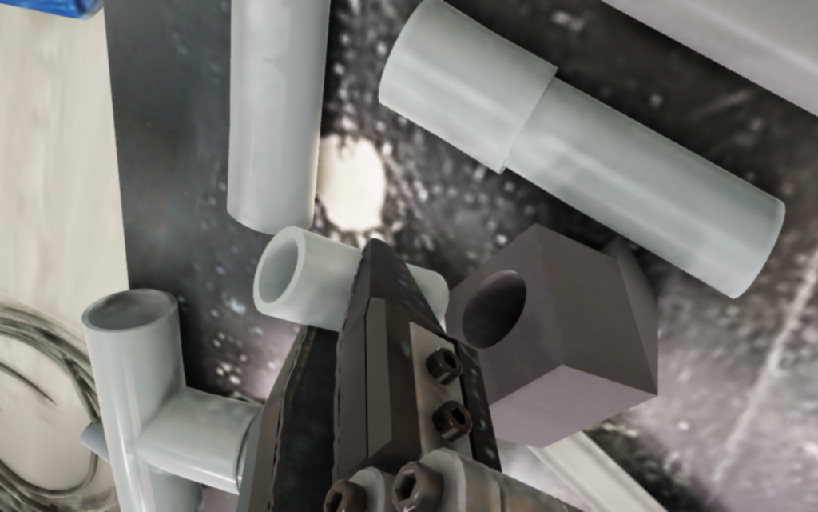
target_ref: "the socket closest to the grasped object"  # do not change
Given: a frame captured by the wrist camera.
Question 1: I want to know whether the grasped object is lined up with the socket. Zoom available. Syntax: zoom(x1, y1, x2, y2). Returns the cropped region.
zoom(150, 52, 610, 512)
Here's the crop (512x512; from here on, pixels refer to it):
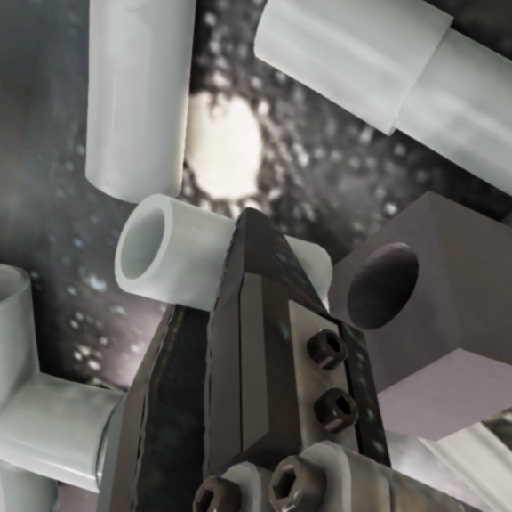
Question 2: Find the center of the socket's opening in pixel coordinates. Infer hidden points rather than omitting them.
(380, 285)
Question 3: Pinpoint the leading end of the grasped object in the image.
(294, 284)
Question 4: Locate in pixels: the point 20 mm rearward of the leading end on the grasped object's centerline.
(218, 262)
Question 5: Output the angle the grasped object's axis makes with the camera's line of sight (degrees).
48 deg
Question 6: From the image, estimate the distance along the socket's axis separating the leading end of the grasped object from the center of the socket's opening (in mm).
19.3 mm
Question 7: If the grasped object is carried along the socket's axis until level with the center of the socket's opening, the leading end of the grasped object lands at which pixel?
(366, 308)
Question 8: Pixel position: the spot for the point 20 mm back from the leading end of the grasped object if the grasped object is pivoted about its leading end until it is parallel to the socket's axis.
(209, 256)
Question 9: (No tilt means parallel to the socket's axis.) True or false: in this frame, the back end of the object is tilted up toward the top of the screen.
False
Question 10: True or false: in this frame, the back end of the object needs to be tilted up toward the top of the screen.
True
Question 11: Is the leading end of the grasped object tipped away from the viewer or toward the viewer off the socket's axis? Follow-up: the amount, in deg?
away, 12 deg
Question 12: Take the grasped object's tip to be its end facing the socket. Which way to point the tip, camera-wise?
Toward the camera.
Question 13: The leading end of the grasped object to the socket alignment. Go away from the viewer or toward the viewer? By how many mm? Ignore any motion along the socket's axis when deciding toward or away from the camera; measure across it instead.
toward, 2.4 mm
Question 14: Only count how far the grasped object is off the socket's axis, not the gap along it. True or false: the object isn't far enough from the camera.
False
